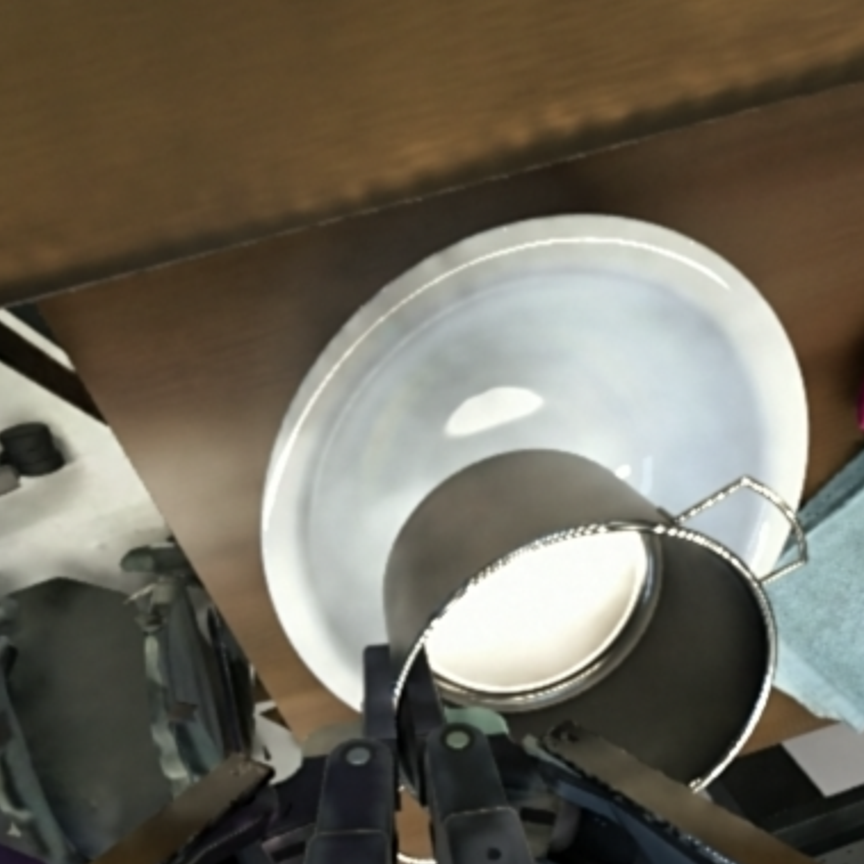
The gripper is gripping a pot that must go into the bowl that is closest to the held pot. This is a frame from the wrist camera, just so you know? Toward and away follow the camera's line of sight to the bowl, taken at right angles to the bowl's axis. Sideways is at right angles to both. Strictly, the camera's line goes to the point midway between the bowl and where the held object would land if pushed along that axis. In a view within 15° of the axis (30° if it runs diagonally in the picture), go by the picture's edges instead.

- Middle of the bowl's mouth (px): [553, 551]
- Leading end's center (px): [523, 589]
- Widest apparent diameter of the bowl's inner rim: 535 px
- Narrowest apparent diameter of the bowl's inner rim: 440 px
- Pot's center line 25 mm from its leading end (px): [544, 628]
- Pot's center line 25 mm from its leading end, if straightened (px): [547, 635]
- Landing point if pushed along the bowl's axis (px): [494, 535]
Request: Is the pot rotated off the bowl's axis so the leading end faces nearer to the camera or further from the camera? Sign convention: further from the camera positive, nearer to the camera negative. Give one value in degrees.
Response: 6.4
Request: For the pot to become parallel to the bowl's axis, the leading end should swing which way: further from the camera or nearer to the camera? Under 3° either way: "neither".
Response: Nearer
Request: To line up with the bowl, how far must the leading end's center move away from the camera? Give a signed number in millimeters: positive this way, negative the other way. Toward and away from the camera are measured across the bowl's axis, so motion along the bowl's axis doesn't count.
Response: 20
